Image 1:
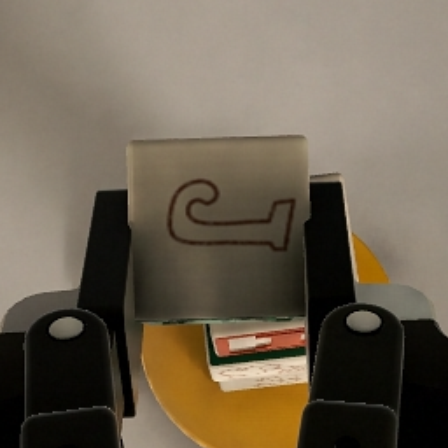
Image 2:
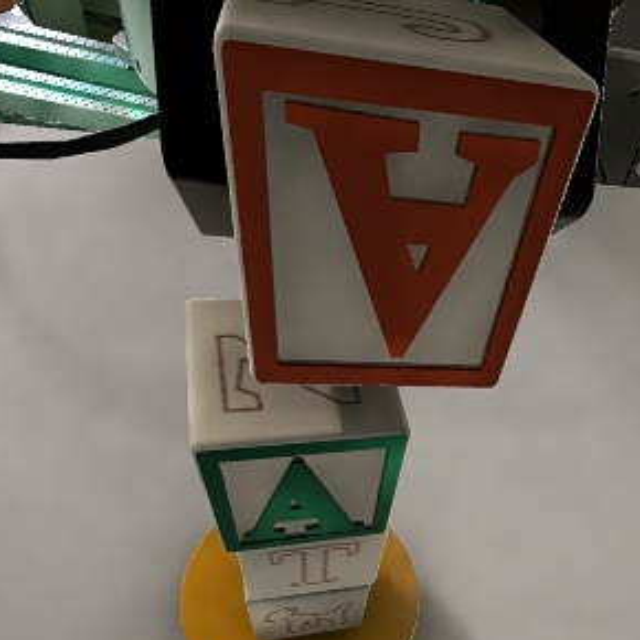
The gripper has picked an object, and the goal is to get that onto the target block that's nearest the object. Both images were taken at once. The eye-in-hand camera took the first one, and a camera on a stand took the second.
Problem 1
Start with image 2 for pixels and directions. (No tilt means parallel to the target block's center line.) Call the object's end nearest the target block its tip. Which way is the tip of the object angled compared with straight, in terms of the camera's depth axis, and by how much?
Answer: Toward the camera, 7°
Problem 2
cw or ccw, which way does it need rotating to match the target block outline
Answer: ccw
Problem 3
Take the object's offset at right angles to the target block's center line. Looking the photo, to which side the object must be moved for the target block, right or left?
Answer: Left
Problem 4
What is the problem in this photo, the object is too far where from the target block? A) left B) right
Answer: B
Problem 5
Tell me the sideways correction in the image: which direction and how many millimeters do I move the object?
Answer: Left, 10.3 mm
